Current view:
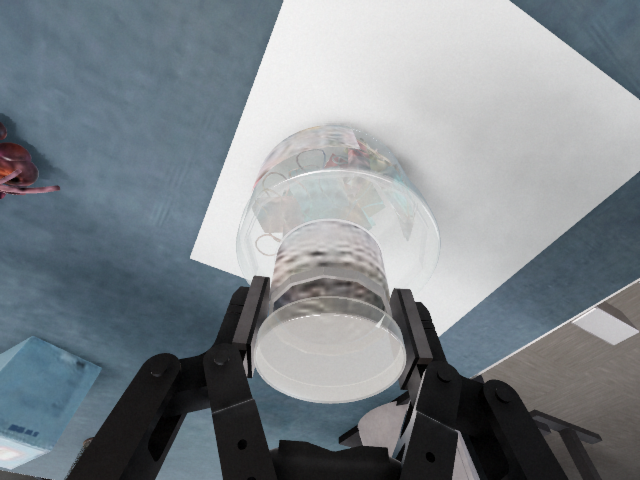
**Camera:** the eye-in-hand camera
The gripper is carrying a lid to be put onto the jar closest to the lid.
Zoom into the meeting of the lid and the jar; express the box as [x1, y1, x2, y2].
[270, 190, 510, 430]
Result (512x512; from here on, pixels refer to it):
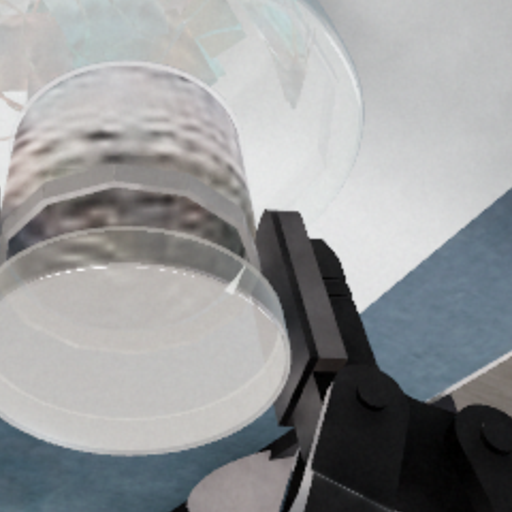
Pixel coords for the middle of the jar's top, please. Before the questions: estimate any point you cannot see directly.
[126, 277]
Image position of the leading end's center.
[126, 335]
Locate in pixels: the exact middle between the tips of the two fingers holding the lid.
[128, 232]
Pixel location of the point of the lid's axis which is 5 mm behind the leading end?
[126, 359]
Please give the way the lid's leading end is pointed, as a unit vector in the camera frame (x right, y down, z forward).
[0.02, -0.59, 0.81]
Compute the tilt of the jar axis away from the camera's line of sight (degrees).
51°
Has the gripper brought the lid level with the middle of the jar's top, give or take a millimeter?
no
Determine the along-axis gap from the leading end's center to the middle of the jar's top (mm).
10.2 mm
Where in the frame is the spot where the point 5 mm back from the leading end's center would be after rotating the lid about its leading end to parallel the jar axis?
[126, 359]
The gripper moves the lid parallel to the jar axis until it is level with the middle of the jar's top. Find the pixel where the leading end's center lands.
[126, 291]
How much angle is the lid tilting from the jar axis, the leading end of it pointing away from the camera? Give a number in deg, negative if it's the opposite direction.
+1
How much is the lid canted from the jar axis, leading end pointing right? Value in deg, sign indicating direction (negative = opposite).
0
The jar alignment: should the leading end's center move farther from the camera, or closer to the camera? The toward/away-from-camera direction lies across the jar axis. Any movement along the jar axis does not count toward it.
closer
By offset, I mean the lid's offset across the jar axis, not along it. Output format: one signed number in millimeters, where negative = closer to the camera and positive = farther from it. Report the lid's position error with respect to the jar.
4.3
